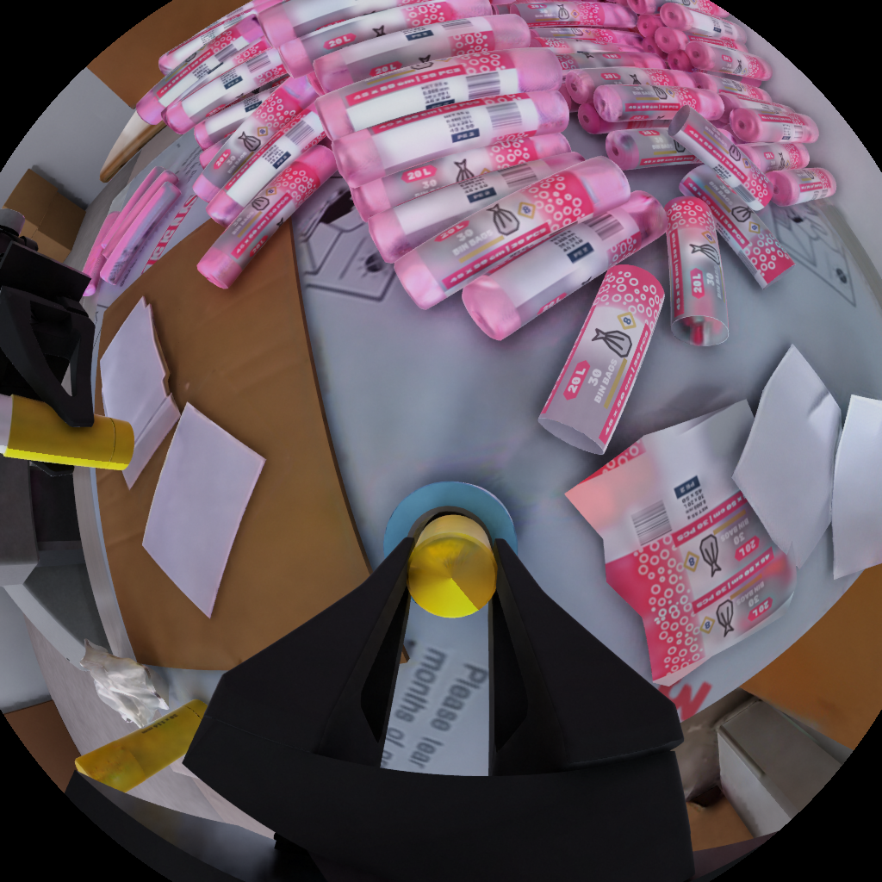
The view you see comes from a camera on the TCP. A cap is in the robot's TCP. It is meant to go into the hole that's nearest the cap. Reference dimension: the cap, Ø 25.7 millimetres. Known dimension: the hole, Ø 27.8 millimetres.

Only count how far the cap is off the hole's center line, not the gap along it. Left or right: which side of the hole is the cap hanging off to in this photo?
right

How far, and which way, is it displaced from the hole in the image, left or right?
2.0 mm right

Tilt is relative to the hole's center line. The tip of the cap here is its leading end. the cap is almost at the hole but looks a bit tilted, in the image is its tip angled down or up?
its tip is angled up.

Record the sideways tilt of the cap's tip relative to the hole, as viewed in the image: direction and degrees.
Left, 7°

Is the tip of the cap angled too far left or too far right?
Too far left
